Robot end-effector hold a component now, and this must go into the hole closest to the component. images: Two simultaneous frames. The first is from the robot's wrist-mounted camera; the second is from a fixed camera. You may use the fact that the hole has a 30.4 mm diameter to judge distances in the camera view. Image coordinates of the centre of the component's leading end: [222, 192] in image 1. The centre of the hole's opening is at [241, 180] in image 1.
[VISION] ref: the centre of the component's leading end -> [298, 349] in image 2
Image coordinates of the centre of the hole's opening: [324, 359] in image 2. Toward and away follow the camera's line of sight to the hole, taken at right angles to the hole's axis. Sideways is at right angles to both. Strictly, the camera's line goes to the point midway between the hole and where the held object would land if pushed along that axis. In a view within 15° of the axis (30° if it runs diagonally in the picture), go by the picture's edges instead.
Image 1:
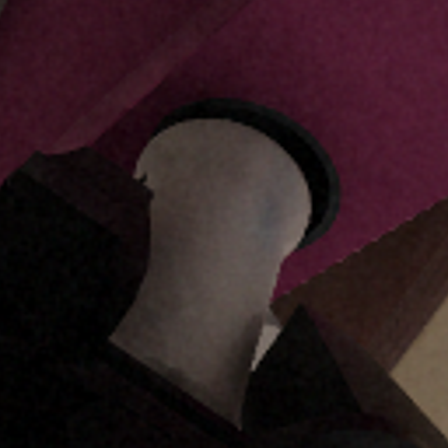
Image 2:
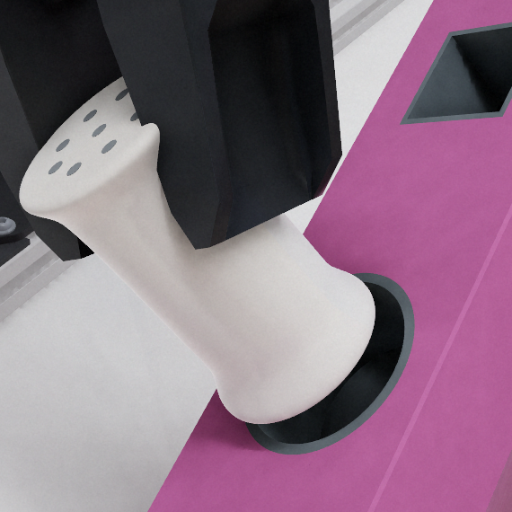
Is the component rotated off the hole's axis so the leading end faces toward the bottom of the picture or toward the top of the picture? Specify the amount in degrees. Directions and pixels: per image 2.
4.7° down

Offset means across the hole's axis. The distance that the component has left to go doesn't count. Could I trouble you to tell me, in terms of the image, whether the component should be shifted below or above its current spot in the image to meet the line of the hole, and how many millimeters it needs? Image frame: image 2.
Above, 2 mm

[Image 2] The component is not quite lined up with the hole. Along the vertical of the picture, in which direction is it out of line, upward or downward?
Downward

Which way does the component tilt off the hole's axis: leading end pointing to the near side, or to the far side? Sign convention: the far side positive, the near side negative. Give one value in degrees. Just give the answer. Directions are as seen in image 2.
-3.4

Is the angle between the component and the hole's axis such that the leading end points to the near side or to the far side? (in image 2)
Near side

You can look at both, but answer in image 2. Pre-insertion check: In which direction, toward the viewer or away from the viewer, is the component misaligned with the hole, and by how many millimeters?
Away from the viewer, 1 mm

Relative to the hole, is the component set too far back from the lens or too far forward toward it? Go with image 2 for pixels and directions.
Too far back from the lens, 1 mm.
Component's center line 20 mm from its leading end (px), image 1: [190, 275]
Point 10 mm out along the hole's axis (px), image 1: [224, 221]
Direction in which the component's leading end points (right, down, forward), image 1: [0.22, -0.42, 0.88]
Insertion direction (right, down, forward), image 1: [0.27, -0.49, 0.83]
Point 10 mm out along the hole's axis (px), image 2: [287, 325]
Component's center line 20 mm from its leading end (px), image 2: [224, 268]
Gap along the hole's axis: 4 mm
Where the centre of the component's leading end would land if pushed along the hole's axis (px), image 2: [314, 362]
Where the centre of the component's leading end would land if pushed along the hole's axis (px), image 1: [229, 175]

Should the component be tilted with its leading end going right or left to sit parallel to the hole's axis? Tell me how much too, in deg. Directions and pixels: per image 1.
0.9° right
